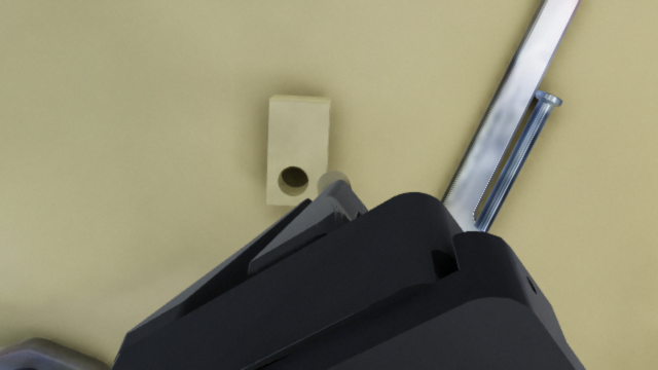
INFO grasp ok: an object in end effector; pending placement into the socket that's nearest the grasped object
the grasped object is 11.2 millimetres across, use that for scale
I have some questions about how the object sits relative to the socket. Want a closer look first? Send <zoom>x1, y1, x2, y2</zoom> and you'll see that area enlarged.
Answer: <zoom>270, 90, 430, 250</zoom>
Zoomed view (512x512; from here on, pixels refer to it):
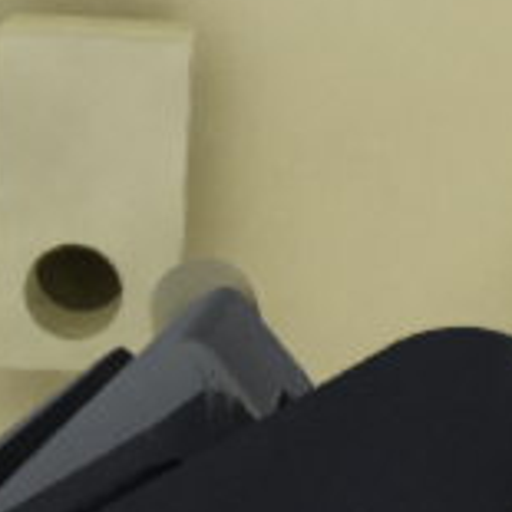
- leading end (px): (202, 305)
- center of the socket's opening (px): (73, 292)
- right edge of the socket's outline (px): (122, 292)
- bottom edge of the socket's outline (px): (73, 340)
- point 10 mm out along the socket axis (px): (66, 311)
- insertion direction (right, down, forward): [0.02, -0.23, 0.97]
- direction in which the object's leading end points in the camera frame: [-0.08, -0.44, 0.89]
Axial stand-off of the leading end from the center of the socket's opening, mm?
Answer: Unclear when looking along the axis: roughly 8 to 32 mm. A side view would settle it.
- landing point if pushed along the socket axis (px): (204, 250)
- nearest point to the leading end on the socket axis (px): (53, 352)
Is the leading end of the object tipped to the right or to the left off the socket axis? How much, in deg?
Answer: Can't tell exactly from this view: somewhere between 26° left and 10° right. A closer look or another angle would help.
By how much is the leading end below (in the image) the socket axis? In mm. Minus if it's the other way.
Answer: -5.2
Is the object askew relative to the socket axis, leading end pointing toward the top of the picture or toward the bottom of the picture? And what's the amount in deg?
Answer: Can't tell exactly from this view: somewhere between 22° up and 14° down. I'd look again from closer, or from another side.
